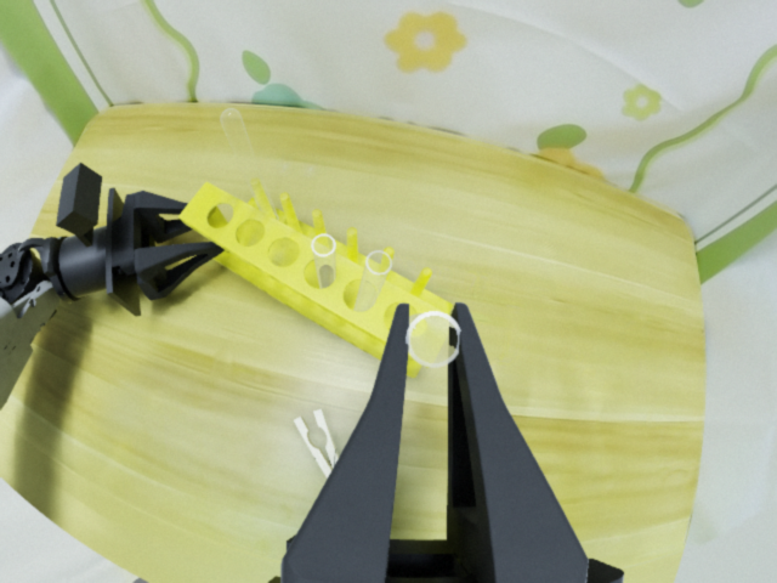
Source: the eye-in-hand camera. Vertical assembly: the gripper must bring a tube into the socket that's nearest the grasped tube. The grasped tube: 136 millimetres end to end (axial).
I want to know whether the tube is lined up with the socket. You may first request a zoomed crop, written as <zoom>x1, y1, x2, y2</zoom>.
<zoom>360, 260, 490, 390</zoom>
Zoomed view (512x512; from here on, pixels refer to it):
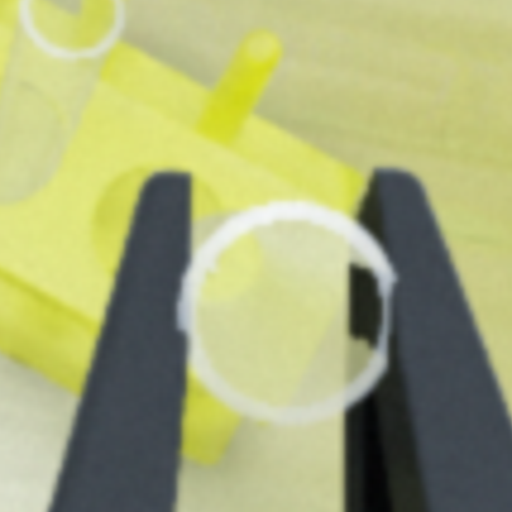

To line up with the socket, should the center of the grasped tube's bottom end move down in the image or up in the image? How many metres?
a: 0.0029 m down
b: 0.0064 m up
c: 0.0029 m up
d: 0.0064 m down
b

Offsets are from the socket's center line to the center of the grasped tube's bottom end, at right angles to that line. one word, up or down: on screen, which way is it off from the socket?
down

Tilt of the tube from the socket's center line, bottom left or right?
right

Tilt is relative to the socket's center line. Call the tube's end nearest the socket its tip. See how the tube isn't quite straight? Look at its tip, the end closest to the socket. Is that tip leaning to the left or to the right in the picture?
Right

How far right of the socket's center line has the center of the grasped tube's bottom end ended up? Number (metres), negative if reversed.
+0.0081

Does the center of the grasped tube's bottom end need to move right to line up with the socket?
no

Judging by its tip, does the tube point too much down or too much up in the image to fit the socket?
up

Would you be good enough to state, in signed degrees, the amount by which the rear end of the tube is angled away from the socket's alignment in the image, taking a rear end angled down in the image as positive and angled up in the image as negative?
+13°
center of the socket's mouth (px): (160, 230)
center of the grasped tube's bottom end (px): (216, 258)
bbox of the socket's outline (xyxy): [93, 165, 227, 297]
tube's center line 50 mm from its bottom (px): (230, 268)
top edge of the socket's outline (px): (160, 165)
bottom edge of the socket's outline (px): (161, 297)
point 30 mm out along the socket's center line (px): (185, 186)
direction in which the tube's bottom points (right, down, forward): [0.04, 0.07, 1.00]
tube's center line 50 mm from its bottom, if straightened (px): (278, 180)
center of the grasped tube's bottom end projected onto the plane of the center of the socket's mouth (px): (208, 268)
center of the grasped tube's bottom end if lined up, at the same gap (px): (167, 219)
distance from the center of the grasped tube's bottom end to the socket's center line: 0.0103 m
